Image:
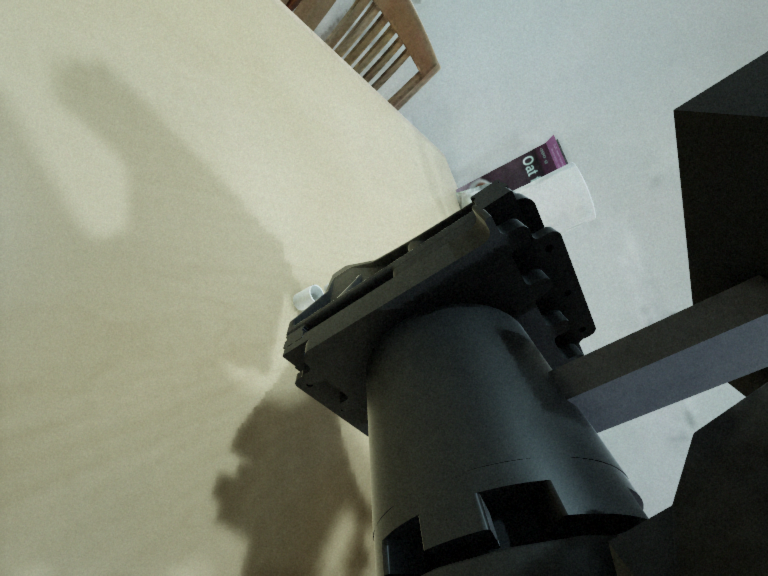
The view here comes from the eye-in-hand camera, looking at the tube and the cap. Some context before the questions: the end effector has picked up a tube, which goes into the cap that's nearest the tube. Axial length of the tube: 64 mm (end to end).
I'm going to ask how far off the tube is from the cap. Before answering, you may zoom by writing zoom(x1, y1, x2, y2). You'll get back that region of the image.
zoom(270, 240, 370, 340)
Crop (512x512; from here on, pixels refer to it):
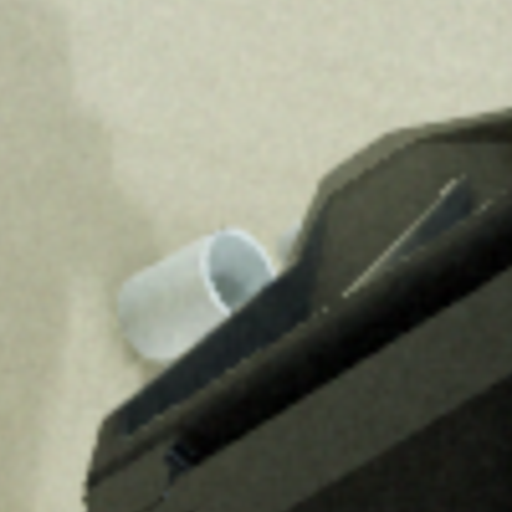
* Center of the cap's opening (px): (241, 276)
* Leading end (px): (292, 253)
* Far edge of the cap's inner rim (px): (267, 264)
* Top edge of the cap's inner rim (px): (221, 235)
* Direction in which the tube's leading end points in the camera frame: [-0.82, 0.20, 0.54]
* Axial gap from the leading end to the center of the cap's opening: 15.5 mm
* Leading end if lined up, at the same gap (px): (320, 240)
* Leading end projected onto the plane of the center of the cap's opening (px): (211, 290)

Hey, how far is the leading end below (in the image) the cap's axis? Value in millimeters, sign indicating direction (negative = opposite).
0.0

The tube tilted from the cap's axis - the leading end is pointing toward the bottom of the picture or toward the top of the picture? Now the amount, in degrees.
6° up

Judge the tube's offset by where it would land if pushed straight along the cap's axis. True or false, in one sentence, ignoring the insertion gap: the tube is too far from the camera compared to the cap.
False, it is not too far from the camera.

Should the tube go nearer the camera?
No
